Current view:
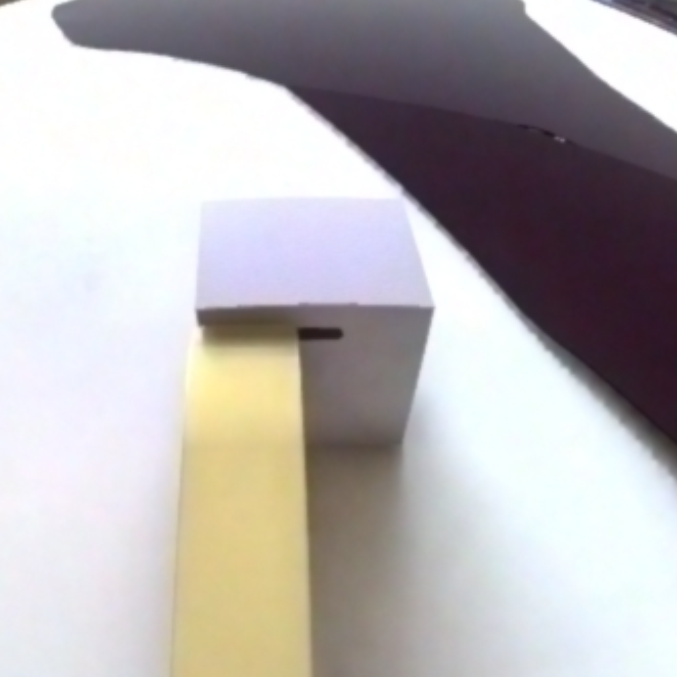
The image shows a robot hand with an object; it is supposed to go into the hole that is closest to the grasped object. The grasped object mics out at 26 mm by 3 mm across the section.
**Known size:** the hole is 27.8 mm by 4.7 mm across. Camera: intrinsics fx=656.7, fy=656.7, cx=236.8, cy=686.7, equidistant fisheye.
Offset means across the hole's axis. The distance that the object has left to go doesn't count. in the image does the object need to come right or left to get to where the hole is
right

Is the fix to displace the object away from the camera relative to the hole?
Yes

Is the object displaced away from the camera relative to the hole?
No

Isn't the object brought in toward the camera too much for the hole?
Yes
